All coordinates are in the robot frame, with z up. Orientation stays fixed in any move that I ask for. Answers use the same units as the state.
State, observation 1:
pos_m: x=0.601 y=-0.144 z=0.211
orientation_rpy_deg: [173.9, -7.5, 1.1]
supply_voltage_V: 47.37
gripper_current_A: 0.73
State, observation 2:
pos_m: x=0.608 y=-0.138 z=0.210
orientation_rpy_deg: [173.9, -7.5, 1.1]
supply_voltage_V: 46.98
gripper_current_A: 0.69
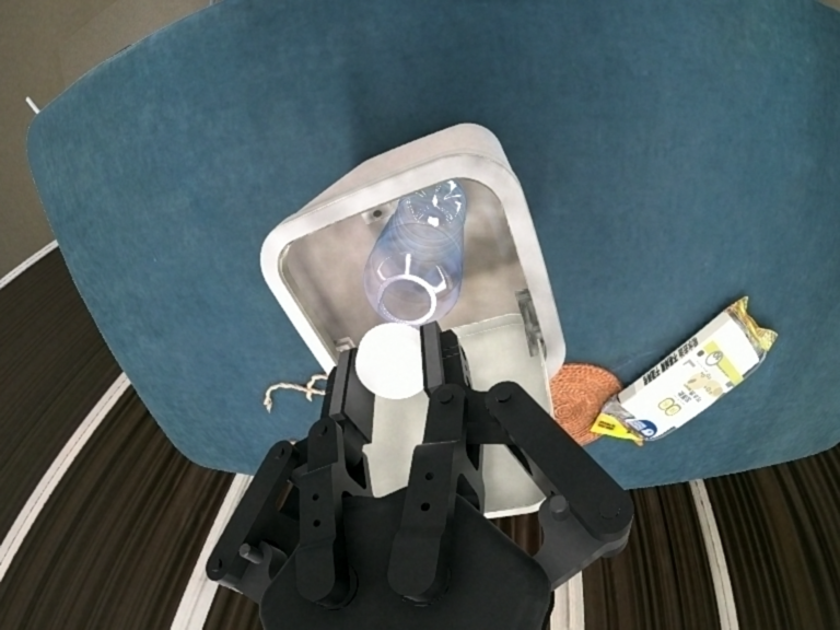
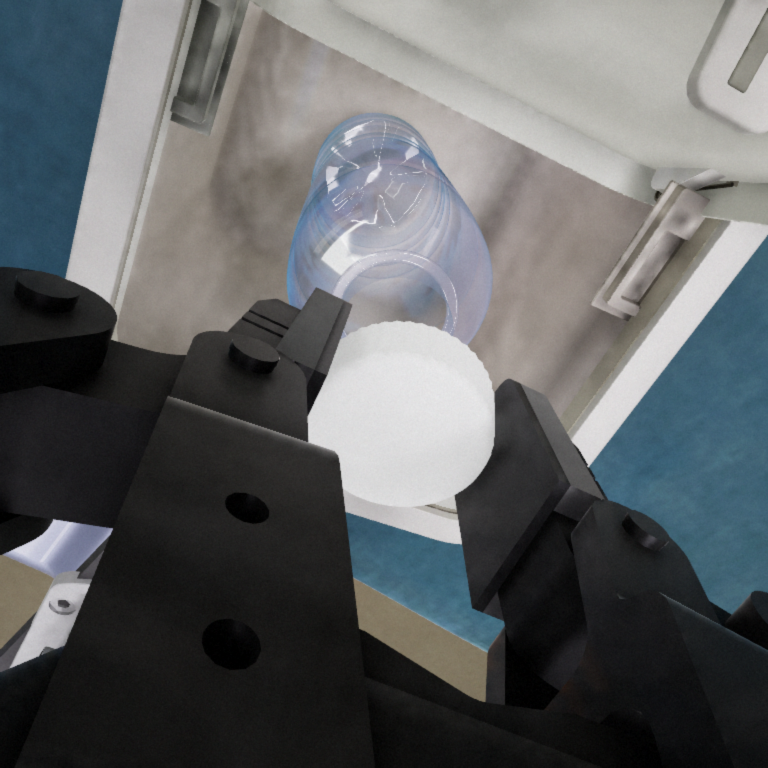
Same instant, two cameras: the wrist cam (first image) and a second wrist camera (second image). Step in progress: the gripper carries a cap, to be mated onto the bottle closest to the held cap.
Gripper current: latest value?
0.69 A
